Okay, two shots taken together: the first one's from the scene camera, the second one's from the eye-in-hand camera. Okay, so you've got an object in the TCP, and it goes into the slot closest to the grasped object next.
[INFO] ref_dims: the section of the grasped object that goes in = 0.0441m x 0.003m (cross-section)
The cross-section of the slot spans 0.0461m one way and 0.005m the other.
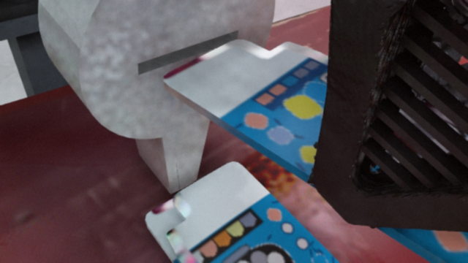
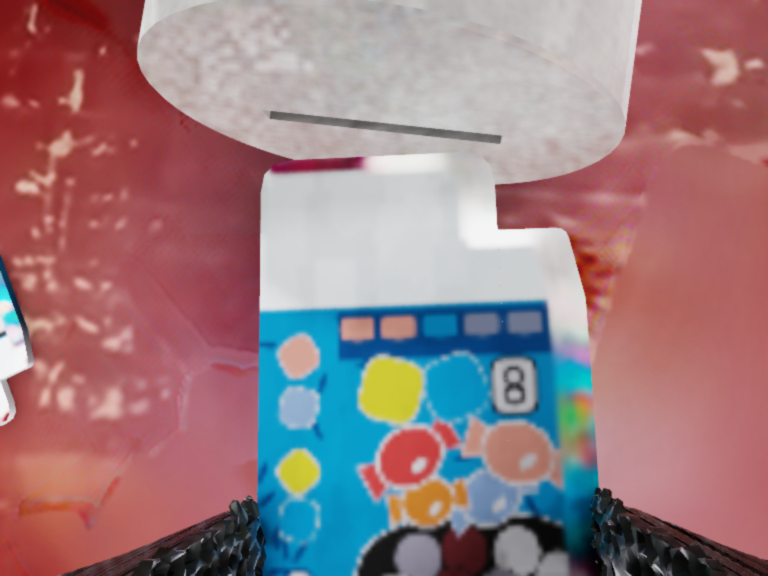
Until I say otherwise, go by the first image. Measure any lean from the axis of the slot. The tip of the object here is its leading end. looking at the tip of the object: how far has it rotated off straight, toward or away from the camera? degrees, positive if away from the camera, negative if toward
-4°

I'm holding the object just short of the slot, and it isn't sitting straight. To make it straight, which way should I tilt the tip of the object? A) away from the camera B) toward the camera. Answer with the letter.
A

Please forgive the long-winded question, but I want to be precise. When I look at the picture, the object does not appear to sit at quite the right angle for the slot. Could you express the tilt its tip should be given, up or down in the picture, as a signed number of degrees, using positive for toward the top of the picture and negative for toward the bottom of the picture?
+10°
